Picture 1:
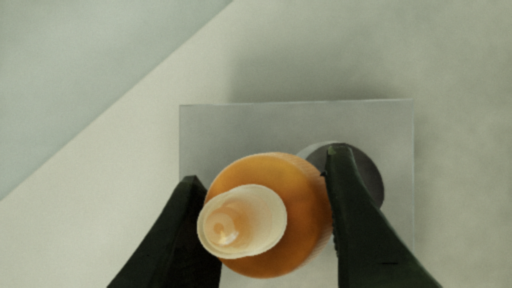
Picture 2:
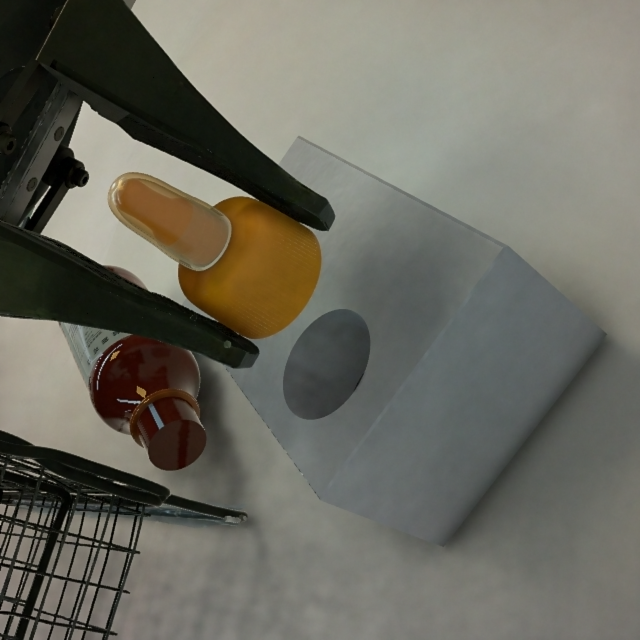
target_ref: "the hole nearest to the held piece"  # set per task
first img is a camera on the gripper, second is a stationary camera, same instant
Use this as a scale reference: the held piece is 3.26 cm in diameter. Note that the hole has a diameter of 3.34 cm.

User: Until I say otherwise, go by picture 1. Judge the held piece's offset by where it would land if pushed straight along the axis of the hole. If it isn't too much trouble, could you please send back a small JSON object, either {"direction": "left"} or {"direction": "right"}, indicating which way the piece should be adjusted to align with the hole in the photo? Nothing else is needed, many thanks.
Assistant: {"direction": "right"}
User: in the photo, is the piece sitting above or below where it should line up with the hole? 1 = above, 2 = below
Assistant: 2
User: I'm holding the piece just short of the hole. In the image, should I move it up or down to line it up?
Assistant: up
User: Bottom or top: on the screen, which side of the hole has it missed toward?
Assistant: bottom
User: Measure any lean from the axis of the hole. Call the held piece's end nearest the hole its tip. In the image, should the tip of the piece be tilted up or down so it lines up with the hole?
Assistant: up
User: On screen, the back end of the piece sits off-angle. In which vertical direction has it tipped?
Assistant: Up
